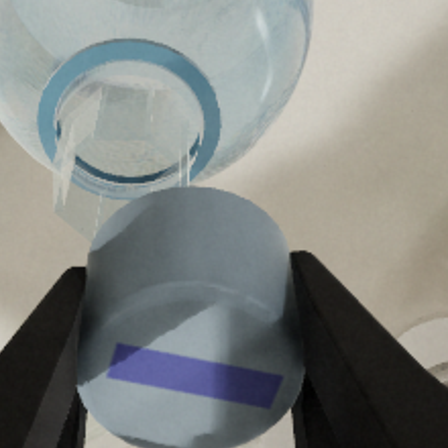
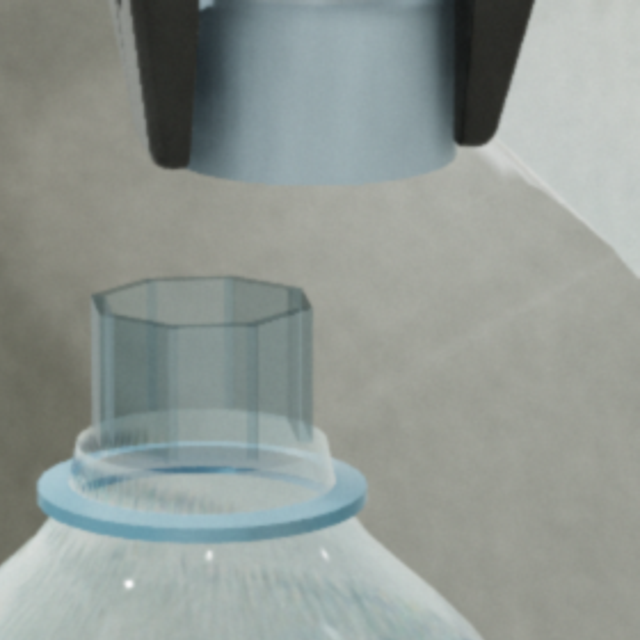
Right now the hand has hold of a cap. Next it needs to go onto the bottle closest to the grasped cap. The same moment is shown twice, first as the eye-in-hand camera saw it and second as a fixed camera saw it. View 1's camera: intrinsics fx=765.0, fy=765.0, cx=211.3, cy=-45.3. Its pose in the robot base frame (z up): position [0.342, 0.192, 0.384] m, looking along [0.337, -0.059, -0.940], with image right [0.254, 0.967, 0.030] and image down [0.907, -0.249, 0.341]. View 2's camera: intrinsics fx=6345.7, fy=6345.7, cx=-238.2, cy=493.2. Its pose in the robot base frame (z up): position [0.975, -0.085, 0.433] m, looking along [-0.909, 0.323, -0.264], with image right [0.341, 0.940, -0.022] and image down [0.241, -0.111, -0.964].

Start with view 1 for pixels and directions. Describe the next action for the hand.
Move the cap 10.8 mm to the left and 1.4 mm toward the viewer. Then slide it straight on.
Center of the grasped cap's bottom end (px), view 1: (189, 270)
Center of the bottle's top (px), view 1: (121, 190)
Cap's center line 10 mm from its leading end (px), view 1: (190, 329)
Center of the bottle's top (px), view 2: (201, 301)
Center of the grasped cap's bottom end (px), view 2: (310, 152)
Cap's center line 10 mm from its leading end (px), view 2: (311, 53)
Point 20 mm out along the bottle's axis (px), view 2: (200, 104)
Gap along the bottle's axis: 15.2 mm
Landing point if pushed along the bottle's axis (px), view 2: (310, 302)
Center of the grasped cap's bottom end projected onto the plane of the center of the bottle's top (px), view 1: (189, 201)
